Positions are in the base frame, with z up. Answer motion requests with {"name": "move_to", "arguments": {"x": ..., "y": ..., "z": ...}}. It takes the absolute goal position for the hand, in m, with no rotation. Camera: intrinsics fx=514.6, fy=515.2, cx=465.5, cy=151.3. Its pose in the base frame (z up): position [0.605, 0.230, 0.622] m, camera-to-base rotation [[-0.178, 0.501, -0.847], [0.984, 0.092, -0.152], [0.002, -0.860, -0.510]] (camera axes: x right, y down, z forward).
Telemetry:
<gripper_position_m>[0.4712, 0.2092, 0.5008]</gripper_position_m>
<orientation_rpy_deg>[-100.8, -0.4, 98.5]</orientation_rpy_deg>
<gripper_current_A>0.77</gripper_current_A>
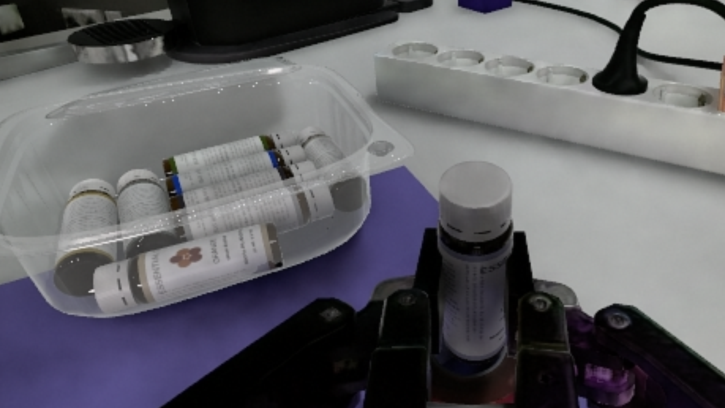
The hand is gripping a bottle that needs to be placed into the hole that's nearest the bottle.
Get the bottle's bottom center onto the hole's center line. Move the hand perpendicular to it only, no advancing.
{"name": "move_to", "arguments": {"x": 0.4722, "y": 0.2070, "z": 0.5008}}
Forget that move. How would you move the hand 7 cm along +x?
{"name": "move_to", "arguments": {"x": 0.5412, "y": 0.2092, "z": 0.5008}}
